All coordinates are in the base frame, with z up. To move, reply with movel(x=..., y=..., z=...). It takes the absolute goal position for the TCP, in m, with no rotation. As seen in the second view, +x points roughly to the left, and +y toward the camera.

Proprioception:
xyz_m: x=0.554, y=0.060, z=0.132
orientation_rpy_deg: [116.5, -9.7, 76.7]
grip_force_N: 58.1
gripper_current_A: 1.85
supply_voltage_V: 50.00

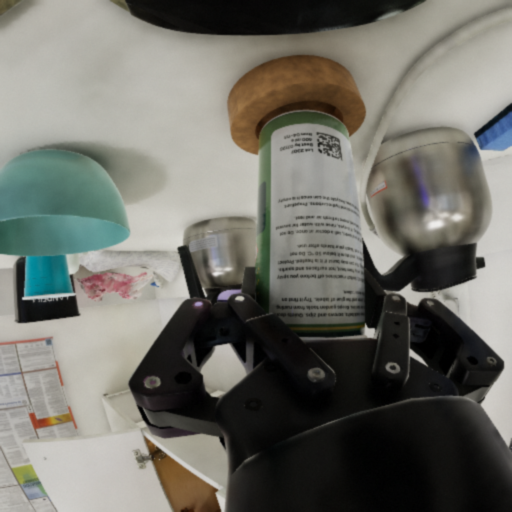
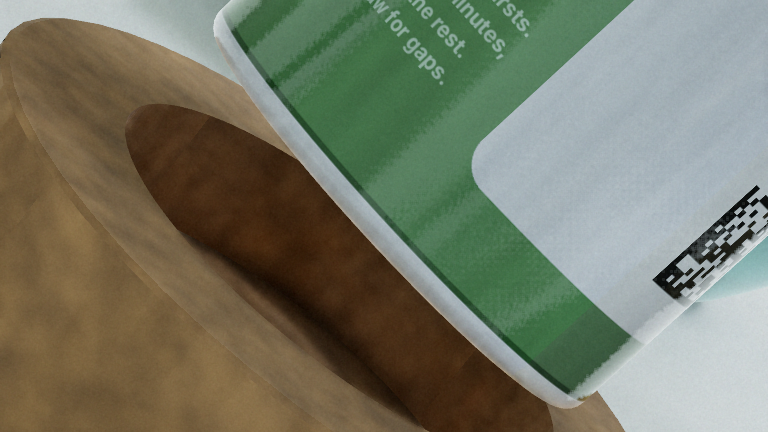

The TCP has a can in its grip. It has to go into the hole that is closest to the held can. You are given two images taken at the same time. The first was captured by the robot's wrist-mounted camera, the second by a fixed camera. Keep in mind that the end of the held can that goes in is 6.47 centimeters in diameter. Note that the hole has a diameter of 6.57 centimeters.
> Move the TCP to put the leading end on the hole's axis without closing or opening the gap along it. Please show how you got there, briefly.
Now at x=0.554, y=0.060, z=0.132
Move by x=0.000, y=-0.001, z=0.000
x: 0.554 + 0.000 = 0.554
y: 0.060 - 0.001 = 0.059
z: 0.132 + 0.000 = 0.132
Final answer: movel(x=0.554, y=0.059, z=0.132)
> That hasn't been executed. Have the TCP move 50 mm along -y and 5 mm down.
movel(x=0.554, y=0.010, z=0.127)
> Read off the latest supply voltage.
50.00 V
